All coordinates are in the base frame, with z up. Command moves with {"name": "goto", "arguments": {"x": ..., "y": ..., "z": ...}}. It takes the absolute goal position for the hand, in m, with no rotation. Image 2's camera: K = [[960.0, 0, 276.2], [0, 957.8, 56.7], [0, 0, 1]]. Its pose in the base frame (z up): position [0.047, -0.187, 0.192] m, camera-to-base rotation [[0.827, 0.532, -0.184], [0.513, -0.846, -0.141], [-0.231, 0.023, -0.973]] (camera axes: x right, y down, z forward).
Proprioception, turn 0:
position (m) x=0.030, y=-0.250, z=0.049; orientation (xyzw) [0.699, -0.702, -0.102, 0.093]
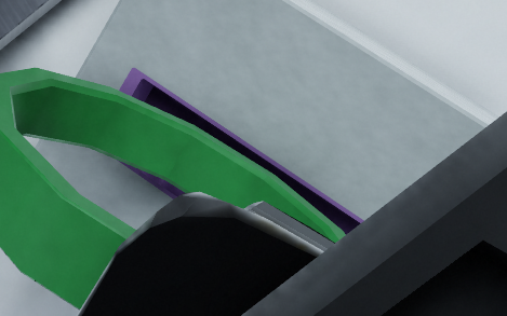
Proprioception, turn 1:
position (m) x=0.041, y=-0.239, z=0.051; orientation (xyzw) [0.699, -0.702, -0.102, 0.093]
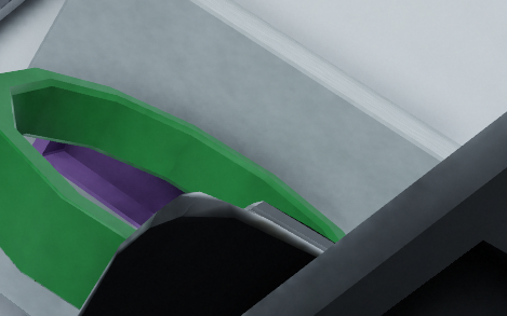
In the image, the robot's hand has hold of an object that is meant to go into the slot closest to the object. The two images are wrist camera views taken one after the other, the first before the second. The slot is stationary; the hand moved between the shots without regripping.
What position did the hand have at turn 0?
x=0.030, y=-0.250, z=0.049
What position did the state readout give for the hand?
x=0.041, y=-0.239, z=0.051
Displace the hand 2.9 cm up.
{"name": "goto", "arguments": {"x": 0.041, "y": -0.239, "z": 0.080}}
